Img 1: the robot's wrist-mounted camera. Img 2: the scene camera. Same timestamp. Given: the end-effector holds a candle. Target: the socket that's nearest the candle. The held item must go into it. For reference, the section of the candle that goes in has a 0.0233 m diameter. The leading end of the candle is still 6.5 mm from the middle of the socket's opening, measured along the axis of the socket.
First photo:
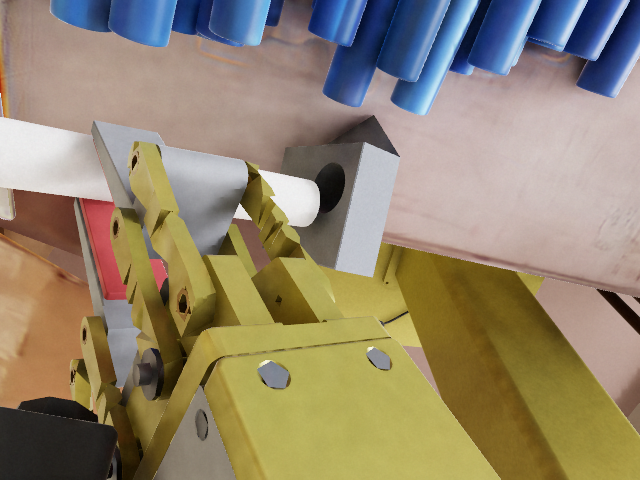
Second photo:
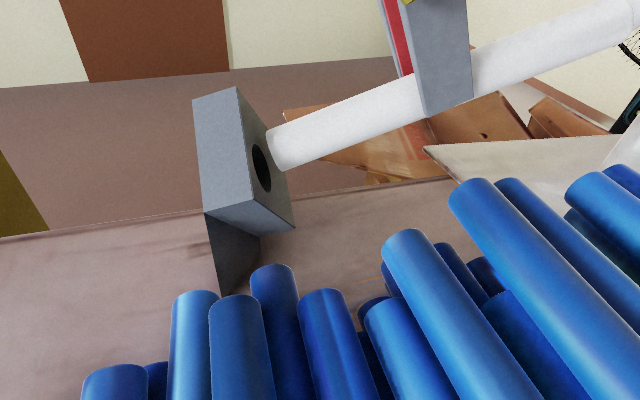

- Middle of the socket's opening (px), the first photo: [327, 187]
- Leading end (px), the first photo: [307, 203]
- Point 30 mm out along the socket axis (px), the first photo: [277, 171]
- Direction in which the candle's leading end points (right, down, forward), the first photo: [0.80, 0.09, 0.59]
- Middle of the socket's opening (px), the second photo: [262, 168]
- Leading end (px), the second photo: [273, 151]
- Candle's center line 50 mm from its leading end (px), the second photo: [361, 118]
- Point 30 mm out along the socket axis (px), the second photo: [317, 152]
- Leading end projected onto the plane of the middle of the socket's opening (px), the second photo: [262, 155]
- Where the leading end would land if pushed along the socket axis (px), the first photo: [317, 206]
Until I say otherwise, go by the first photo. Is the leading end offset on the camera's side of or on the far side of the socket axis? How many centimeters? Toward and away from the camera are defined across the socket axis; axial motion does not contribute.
Far side, 0.37 cm
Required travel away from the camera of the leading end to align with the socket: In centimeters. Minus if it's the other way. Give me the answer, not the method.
-0.37
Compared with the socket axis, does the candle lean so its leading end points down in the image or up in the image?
Up
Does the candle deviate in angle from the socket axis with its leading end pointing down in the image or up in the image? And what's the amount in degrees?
Up, 6°
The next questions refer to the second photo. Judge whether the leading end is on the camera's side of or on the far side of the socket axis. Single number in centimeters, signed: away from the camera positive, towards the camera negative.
0.89
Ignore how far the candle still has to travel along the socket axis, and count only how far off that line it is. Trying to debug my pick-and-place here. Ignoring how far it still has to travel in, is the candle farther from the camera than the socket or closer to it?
Farther
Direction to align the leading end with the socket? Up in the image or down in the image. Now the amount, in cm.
Down, 0.67 cm
